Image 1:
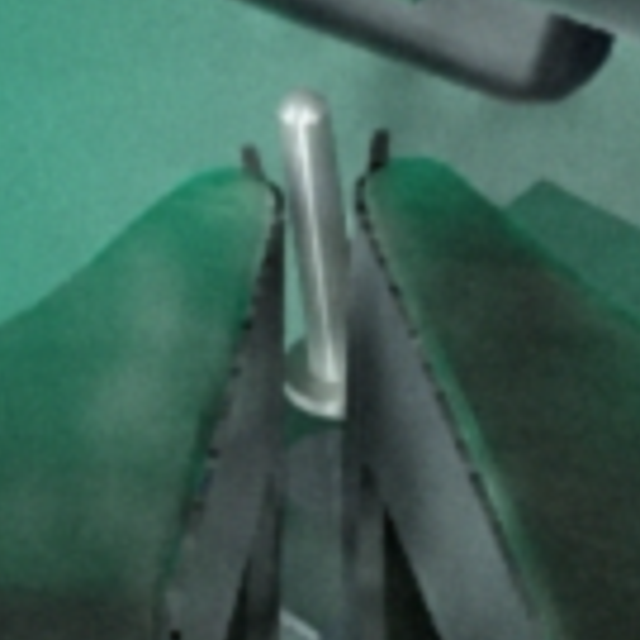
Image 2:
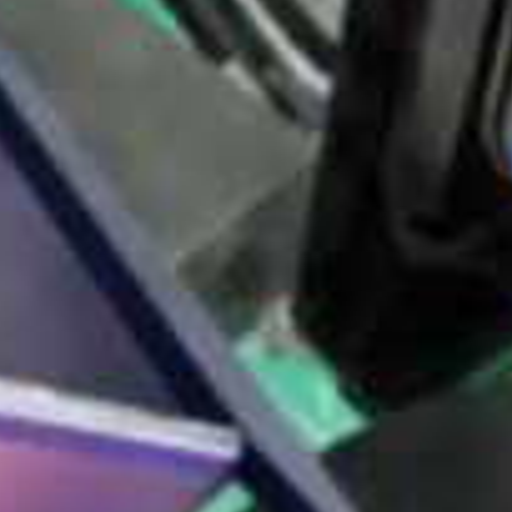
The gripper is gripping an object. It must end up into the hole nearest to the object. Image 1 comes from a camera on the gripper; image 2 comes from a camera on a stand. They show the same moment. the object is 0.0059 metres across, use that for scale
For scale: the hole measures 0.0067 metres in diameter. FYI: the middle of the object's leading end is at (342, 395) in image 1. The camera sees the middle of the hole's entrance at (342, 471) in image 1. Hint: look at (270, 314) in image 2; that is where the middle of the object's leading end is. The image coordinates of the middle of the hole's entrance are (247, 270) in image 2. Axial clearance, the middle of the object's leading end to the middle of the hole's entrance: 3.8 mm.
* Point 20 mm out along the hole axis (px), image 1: (323, 162)
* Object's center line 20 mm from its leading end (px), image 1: (300, 87)
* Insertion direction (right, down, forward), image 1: [0.05, 0.86, 0.51]
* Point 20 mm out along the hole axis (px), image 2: (429, 416)
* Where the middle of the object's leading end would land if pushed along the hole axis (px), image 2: (236, 287)
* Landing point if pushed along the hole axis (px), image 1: (346, 450)
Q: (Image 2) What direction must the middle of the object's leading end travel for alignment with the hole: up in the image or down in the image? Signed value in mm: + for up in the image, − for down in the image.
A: 1.6
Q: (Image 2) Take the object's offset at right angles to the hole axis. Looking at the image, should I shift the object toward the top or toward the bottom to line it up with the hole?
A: Shift it toward the top of the image.
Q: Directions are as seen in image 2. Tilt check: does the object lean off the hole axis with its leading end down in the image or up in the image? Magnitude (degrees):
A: Down, 3 degrees
